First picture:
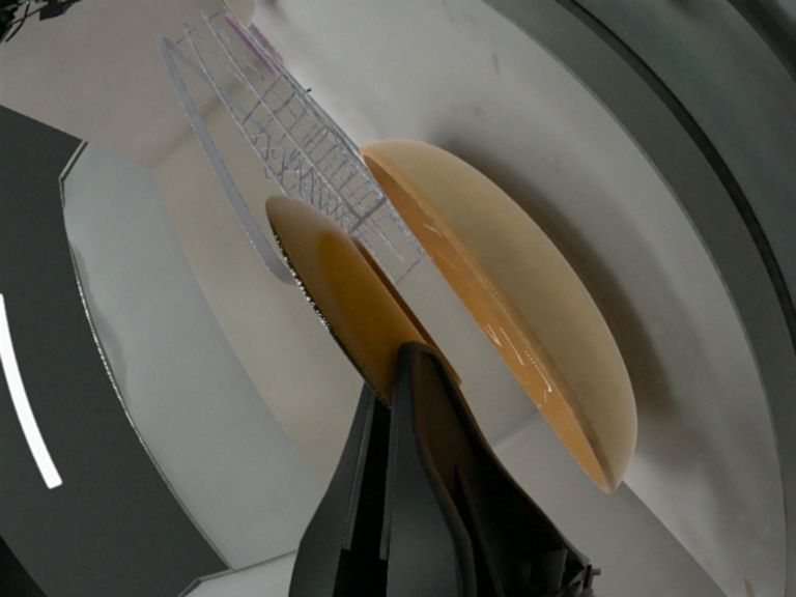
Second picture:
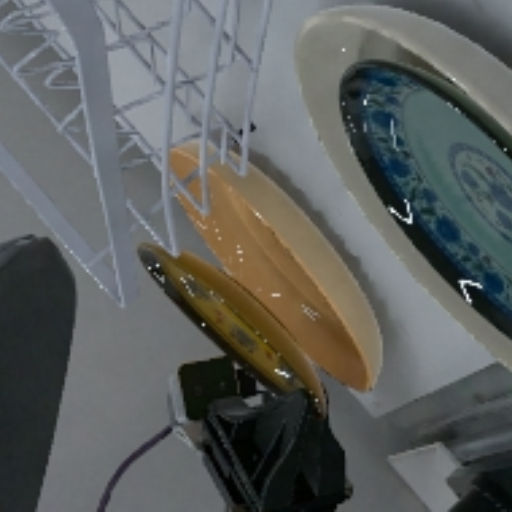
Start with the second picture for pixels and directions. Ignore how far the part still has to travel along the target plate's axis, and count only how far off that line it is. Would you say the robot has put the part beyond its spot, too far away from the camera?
No

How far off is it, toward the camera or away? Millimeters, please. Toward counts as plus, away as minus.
+27 mm

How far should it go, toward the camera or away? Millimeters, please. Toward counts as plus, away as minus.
-27 mm

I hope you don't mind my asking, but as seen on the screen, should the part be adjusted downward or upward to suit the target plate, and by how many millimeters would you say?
Upward, 13 mm

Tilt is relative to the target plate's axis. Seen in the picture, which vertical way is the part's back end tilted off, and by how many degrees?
Down, 7°

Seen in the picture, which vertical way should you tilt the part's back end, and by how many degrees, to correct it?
Up, 7°

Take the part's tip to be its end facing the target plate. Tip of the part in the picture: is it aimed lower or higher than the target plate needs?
higher
